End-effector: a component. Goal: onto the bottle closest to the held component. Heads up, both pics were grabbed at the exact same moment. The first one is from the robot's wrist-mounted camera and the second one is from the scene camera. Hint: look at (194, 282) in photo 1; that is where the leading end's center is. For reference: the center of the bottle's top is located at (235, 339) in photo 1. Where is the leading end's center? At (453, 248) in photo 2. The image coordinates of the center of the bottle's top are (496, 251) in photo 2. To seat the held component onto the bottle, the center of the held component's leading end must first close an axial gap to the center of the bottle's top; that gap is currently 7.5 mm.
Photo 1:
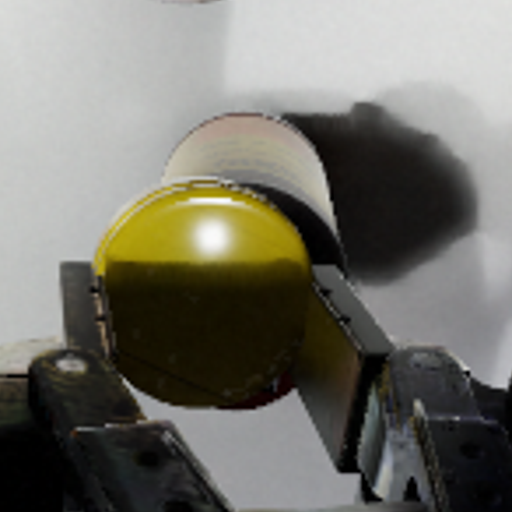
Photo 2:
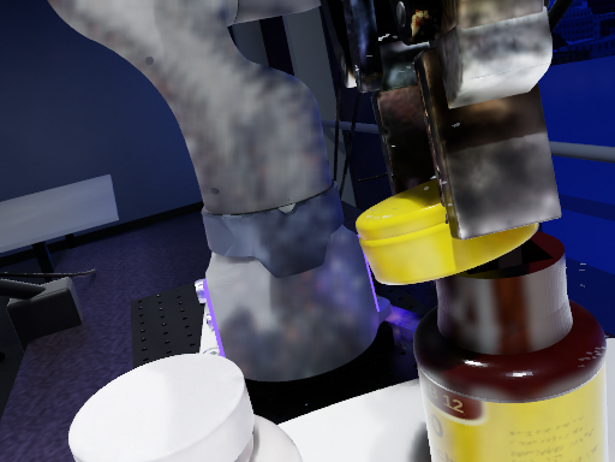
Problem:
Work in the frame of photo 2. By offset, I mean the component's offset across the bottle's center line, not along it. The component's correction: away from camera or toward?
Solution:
Away from the camera.
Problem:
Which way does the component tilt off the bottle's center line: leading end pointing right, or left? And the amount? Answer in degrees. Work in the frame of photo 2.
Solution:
12.9 deg right
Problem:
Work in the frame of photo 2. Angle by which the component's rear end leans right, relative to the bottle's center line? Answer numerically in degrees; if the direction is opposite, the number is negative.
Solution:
-12.9
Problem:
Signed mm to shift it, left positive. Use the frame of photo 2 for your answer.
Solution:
-10.2 mm
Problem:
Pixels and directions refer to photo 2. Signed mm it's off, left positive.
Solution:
10.2 mm
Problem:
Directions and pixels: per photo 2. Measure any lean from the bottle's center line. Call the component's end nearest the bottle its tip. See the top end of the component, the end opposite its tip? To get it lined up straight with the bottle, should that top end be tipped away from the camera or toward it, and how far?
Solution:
Toward the camera, 7.1 degrees.
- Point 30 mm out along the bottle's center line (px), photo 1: (229, 415)
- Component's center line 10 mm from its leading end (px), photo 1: (202, 295)
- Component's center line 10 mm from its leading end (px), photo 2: (439, 210)
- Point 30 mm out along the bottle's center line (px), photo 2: (485, 139)
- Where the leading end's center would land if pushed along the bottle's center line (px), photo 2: (456, 276)
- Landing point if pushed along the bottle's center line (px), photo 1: (197, 268)
